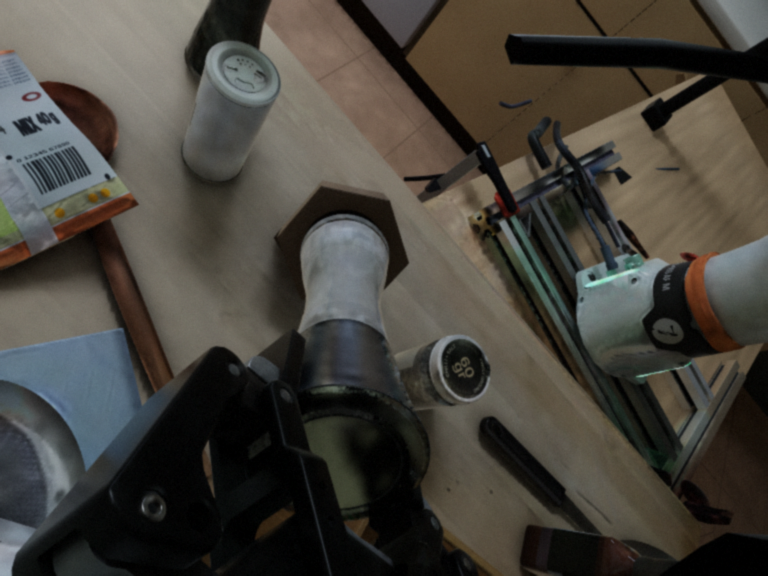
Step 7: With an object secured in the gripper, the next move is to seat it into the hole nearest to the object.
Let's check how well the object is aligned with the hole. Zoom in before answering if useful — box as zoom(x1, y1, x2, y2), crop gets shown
zoom(180, 220, 530, 570)
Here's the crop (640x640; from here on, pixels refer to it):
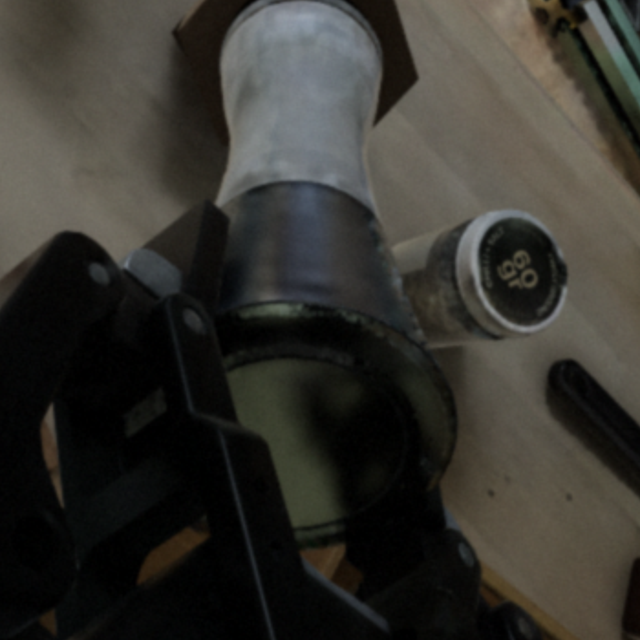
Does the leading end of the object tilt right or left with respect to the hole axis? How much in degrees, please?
3° right
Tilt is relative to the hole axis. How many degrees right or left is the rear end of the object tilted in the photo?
3° left.
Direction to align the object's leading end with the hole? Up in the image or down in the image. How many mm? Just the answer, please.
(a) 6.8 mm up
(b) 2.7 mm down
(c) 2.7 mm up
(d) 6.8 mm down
b
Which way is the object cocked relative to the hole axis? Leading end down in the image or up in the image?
up
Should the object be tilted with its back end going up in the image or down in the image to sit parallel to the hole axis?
up
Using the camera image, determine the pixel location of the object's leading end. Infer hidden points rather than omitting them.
(301, 67)
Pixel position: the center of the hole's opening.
(300, 57)
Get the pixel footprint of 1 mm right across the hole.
2.4
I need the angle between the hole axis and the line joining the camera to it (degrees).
14
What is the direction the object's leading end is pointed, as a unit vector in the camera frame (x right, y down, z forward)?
[-0.06, -0.44, 0.90]
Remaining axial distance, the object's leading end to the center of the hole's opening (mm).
Hard to tell when looking along the axis: roughly 0 to 35 mm. A look from the side would help.
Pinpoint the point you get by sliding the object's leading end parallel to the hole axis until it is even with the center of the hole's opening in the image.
(299, 50)
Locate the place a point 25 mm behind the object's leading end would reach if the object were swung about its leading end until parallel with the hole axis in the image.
(304, 84)
